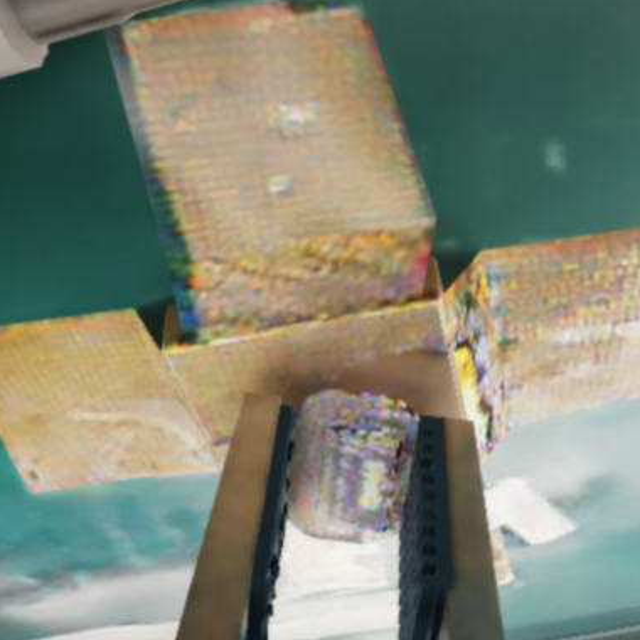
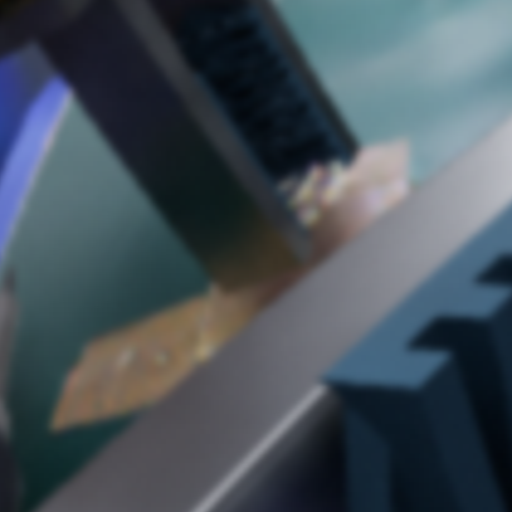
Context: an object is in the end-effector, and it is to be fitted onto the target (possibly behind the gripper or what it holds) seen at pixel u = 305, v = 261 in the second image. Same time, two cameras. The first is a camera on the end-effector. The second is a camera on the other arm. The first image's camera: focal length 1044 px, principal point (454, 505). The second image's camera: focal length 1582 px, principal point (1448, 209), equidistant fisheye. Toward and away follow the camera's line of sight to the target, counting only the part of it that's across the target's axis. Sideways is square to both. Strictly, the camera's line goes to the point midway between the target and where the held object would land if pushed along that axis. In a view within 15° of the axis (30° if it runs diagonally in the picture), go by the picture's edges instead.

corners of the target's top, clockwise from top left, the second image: (218, 239), (411, 174), (406, 286), (193, 359)
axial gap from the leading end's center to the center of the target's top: 10 mm
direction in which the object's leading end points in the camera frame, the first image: [-0.06, -0.53, 0.84]
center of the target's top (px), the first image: (336, 427)
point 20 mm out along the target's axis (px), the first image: (339, 517)

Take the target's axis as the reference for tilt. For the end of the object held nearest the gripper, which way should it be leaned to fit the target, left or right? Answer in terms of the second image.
right

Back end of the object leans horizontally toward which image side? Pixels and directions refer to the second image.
Left

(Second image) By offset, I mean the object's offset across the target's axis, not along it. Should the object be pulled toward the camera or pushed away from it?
pulled

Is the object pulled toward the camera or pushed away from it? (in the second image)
pushed
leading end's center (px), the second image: (289, 214)
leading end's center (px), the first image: (352, 468)
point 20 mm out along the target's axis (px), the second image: (270, 178)
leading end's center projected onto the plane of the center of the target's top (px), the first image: (350, 425)
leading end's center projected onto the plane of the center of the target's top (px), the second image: (306, 255)
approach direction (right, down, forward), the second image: [0.00, 0.83, 0.56]
